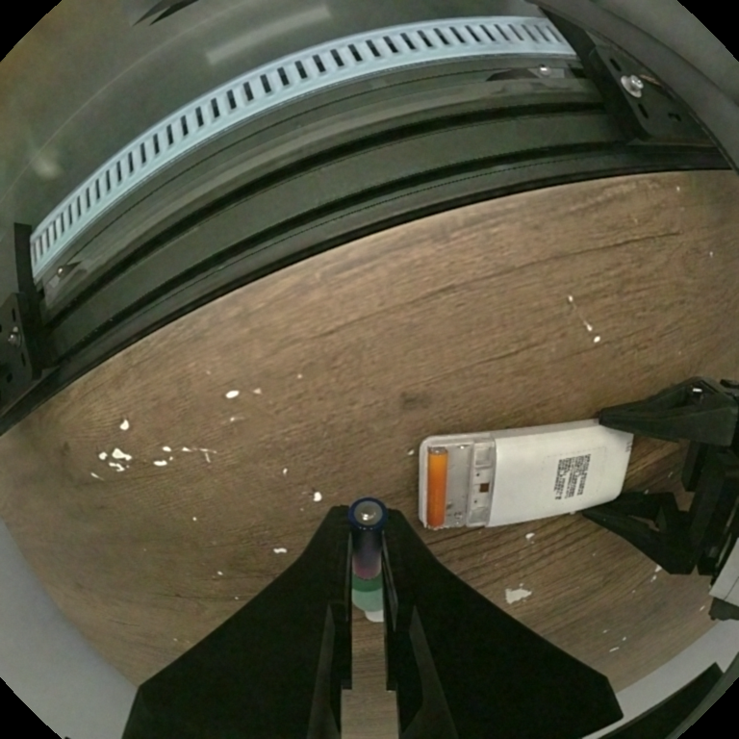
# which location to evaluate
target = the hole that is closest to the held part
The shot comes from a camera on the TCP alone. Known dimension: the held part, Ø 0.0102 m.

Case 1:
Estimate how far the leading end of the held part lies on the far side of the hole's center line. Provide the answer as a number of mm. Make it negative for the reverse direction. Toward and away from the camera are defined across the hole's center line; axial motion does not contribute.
-7.4

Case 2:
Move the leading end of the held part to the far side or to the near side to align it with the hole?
far side

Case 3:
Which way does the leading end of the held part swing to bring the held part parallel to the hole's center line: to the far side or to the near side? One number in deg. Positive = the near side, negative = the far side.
+3

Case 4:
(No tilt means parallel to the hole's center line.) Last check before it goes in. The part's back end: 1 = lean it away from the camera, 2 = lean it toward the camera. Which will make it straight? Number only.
1
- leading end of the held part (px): (366, 567)
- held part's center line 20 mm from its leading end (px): (367, 547)
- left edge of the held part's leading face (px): (353, 569)
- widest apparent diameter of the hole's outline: 28 px
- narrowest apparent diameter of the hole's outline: 24 px
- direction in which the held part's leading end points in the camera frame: [-0.01, 0.80, 0.60]
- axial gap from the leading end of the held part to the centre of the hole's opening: 19.2 mm
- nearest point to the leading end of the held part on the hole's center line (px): (362, 550)
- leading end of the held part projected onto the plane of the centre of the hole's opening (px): (370, 582)
